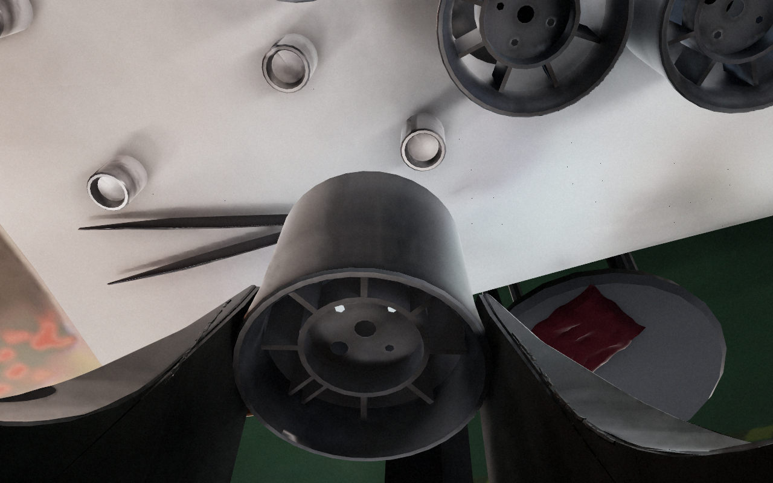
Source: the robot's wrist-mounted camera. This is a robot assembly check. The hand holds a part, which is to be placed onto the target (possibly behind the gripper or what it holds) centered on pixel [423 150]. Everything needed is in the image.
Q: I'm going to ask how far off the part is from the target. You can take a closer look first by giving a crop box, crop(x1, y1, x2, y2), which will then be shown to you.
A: crop(210, 40, 590, 420)
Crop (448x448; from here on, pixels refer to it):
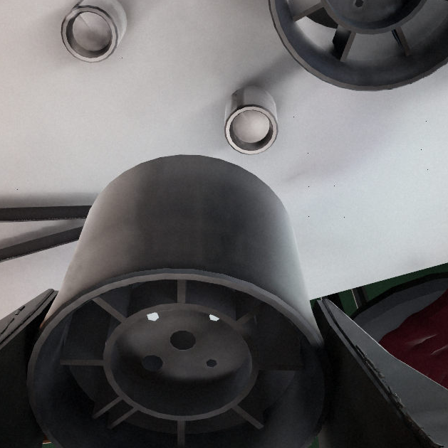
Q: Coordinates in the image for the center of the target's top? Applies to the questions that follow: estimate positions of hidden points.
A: [251, 130]
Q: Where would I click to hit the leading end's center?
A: [189, 250]
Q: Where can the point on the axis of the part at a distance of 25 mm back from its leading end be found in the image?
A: [184, 313]
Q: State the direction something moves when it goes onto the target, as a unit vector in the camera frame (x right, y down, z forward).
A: [0.04, -0.51, 0.86]
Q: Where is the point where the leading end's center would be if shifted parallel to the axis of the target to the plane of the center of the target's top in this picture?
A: [203, 141]
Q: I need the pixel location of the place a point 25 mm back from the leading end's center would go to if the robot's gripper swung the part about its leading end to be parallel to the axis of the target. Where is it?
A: [181, 311]
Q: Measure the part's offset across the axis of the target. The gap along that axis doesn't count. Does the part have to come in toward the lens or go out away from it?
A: in
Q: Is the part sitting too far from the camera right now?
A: Yes
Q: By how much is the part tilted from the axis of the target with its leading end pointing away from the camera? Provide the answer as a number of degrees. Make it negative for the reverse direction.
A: -0.7
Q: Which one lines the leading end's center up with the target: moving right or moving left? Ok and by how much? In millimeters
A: 16 mm right
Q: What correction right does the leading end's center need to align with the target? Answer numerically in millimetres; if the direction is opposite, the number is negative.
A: +16
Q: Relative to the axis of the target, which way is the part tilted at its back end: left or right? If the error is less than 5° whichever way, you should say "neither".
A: neither
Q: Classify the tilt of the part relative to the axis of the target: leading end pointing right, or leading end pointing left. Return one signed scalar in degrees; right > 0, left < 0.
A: -1.8
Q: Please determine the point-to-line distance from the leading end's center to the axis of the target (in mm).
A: 16
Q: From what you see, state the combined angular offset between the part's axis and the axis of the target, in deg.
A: 1.9
